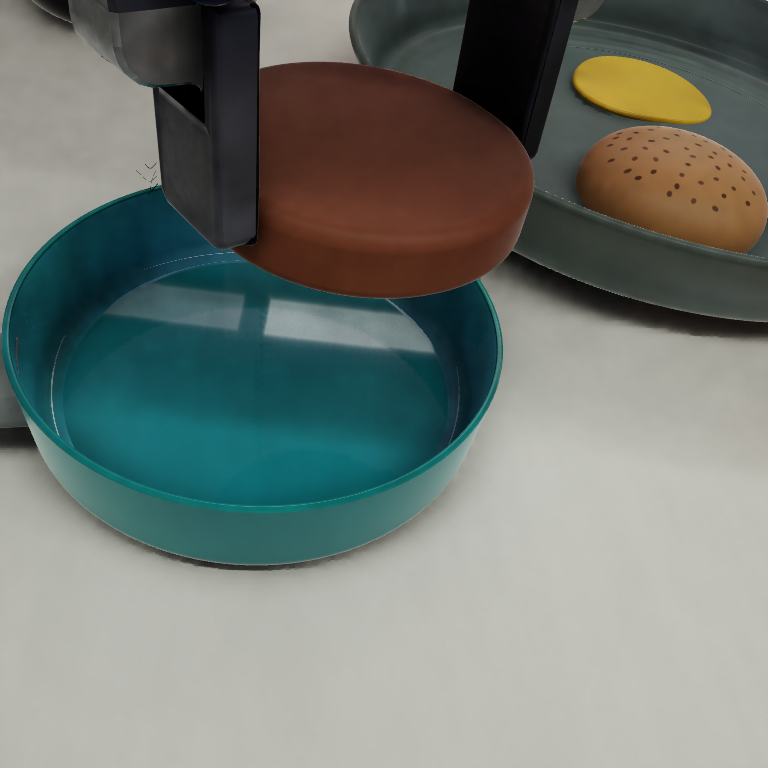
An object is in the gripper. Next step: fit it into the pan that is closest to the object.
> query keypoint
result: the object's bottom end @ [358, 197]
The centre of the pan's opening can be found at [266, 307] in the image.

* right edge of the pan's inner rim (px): [496, 330]
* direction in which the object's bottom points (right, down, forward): [-0.15, 0.68, 0.72]
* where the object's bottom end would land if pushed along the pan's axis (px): [340, 327]
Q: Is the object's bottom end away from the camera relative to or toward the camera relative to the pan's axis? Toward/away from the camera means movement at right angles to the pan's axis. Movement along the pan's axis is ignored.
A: toward
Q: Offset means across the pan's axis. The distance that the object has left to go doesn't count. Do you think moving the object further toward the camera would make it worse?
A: Yes
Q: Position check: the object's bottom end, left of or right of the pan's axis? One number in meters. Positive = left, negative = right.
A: -0.0175
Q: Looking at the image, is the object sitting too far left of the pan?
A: No
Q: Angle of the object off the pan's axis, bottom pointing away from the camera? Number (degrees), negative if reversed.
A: 0
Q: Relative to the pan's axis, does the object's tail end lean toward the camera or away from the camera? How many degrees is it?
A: 0°
